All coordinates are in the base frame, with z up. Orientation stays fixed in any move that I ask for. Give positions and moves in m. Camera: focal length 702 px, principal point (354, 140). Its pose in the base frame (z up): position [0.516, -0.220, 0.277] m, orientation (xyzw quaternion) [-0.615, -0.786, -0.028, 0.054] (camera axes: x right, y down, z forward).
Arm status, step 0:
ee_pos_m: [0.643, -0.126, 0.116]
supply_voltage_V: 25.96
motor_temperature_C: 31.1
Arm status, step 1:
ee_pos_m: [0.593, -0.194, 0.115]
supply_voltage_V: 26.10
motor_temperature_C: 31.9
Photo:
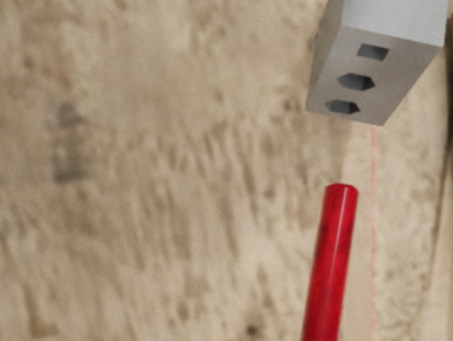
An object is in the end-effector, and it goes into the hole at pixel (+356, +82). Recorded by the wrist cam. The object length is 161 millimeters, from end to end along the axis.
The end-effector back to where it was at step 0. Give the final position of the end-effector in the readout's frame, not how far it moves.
[0.643, -0.126, 0.116]
